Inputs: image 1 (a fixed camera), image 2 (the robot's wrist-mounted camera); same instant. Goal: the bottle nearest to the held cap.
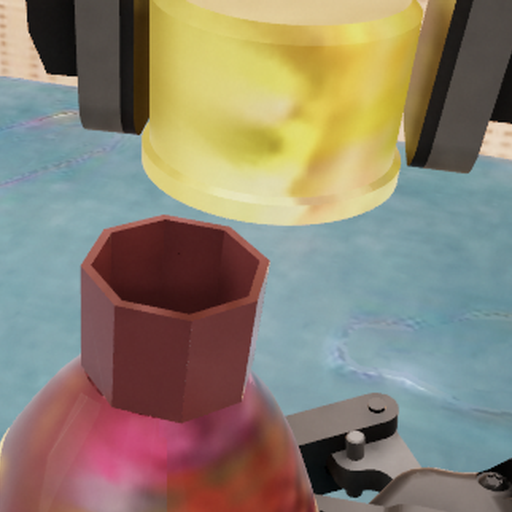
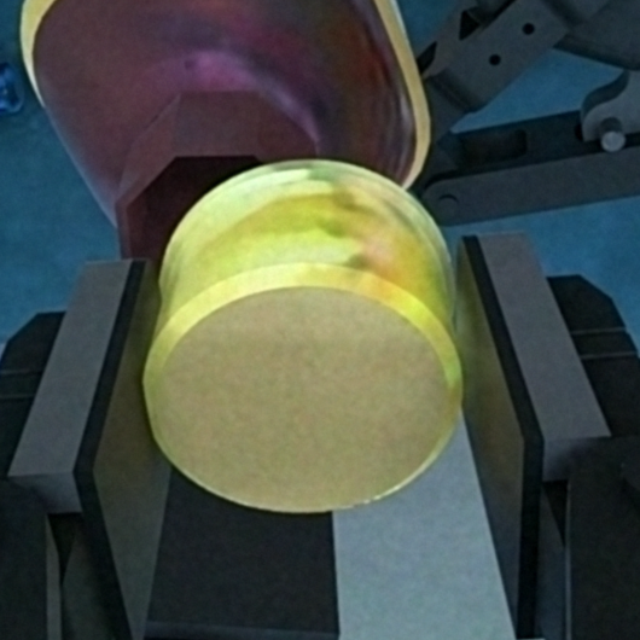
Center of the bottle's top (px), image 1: (176, 262)
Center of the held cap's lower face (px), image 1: (267, 165)
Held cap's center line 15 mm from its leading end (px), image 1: (281, 51)
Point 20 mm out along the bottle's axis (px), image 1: (186, 133)
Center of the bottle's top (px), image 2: (220, 240)
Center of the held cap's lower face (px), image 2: (307, 289)
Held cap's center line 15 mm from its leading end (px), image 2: (307, 363)
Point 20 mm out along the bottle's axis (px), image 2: (212, 321)
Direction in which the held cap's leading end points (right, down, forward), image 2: [-0.01, -0.55, 0.84]
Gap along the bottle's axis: 16.5 mm
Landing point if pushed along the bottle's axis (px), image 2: (304, 225)
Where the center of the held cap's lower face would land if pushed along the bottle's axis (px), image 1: (252, 270)
